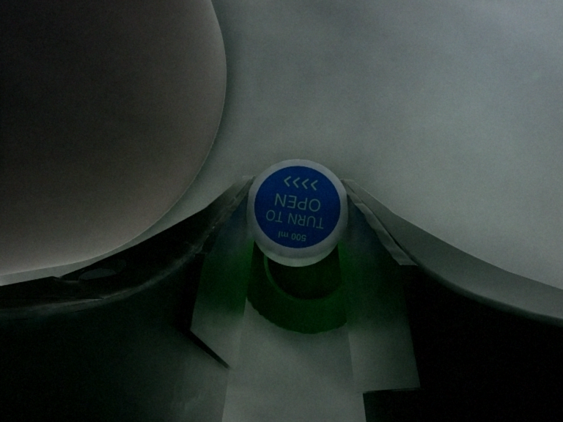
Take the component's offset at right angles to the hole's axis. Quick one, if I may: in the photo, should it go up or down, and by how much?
Down, 13 mm

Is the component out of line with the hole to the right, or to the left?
left

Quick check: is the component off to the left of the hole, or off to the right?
It's off to the left.

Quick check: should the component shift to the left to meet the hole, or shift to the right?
It should shift to the right.

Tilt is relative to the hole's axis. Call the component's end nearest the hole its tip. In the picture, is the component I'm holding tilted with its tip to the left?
Yes

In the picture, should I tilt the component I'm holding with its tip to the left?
No

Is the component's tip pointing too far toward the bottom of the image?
Yes
